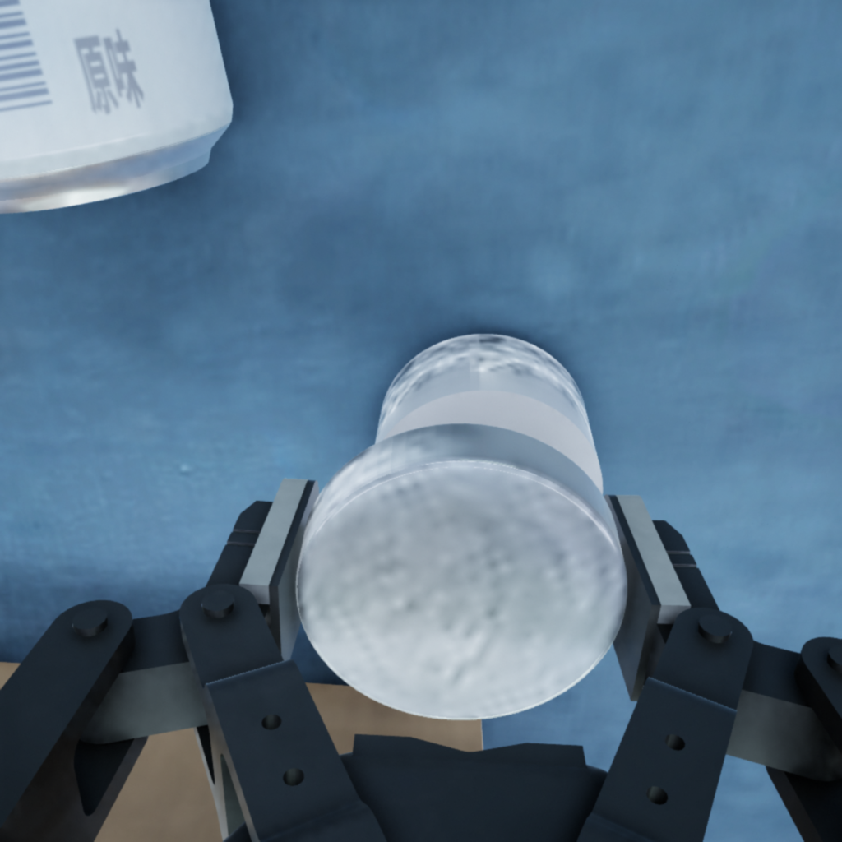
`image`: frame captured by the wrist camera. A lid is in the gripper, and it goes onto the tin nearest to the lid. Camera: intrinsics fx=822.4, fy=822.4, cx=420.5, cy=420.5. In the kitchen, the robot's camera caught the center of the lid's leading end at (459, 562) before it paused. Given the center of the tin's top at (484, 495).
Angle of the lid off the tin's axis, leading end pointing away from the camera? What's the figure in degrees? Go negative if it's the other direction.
1.2
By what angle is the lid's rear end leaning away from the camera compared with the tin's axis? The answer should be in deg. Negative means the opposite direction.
-1.2
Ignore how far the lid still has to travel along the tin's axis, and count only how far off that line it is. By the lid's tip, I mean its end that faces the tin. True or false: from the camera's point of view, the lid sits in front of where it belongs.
True
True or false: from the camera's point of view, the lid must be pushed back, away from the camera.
True
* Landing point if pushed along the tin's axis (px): (461, 450)
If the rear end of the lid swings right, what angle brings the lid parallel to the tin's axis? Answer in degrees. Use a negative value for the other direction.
-1.4
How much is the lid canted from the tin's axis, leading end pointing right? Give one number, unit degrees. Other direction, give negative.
-1.4
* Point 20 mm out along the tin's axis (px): (485, 544)
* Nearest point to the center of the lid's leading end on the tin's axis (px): (487, 613)
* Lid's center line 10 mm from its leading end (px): (460, 595)
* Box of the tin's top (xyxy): [368, 390, 603, 586]
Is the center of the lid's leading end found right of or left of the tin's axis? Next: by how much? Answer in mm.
5.4 mm left
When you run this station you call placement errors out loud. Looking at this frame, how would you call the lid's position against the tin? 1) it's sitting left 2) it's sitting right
1
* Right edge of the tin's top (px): (603, 495)
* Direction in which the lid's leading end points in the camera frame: [0.03, -0.46, 0.89]
